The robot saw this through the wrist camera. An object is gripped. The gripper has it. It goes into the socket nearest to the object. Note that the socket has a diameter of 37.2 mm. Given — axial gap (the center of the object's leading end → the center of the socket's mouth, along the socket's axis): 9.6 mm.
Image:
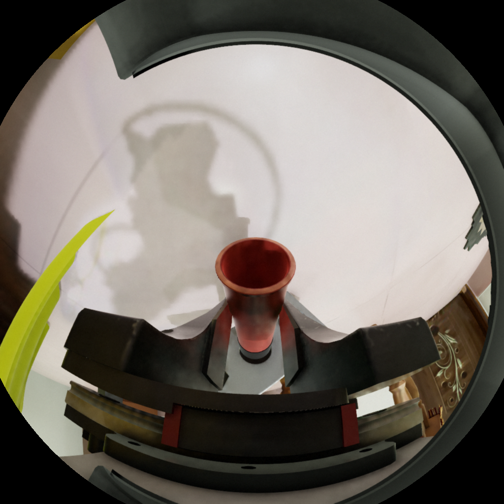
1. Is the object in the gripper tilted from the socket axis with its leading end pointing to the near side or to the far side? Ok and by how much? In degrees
Near side, 1°

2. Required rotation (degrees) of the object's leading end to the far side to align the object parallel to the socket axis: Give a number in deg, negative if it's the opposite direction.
1

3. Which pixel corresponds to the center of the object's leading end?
x=255, y=344

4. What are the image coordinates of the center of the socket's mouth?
x=255, y=348

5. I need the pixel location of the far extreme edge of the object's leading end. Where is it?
x=255, y=330

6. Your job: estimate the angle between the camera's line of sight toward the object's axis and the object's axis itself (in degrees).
21°

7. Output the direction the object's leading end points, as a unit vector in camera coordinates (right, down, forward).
[0.01, 0.75, 0.66]

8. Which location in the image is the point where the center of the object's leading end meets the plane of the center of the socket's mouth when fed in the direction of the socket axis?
x=255, y=347

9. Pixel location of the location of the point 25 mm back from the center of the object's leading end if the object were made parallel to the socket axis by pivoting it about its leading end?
x=255, y=336
